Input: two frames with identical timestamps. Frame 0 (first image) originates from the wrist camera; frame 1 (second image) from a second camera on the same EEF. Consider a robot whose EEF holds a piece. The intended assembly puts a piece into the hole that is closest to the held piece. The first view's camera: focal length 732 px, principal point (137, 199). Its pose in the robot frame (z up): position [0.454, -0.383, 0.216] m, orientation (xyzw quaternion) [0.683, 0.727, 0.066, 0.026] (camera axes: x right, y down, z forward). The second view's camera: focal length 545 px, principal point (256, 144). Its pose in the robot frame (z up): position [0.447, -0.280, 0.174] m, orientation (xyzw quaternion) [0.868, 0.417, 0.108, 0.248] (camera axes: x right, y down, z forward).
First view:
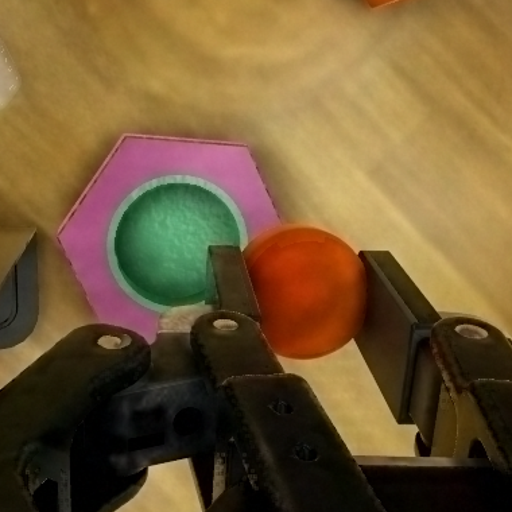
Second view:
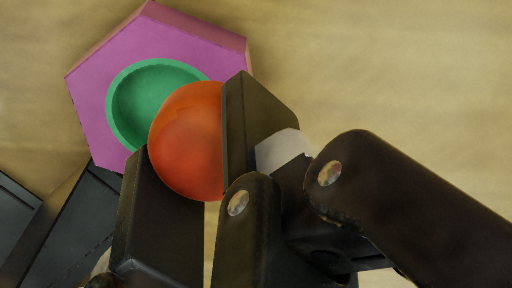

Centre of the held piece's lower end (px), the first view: (293, 286)
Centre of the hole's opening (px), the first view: (177, 245)
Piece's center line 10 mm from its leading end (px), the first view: (303, 294)
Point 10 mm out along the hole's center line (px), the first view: (181, 252)
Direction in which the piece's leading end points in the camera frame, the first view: [-0.02, -0.07, 1.00]
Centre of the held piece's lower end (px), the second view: (212, 131)
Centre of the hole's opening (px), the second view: (165, 114)
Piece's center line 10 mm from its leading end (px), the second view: (206, 150)
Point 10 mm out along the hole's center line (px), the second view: (159, 129)
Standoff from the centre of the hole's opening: 34.8 mm
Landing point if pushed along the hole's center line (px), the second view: (222, 76)
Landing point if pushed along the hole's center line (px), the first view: (260, 255)
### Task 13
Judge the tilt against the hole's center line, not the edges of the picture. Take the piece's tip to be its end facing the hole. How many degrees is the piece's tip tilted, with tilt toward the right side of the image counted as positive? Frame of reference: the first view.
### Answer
2°
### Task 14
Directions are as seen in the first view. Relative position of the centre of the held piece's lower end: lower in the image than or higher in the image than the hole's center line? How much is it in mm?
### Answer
3.1 mm lower
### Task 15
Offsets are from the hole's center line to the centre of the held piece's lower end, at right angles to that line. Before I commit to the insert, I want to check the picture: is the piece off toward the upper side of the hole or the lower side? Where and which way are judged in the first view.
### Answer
It's off toward the lower side in the picture.
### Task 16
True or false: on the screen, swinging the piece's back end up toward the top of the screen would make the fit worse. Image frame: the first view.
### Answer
True
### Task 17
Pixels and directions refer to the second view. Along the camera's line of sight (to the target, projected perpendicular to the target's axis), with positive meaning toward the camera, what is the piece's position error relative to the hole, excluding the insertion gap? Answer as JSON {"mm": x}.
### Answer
{"mm": 18.7}
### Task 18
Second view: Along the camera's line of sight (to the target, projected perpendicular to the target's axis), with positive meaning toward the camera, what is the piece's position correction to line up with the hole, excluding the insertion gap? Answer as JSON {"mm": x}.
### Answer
{"mm": -18.7}
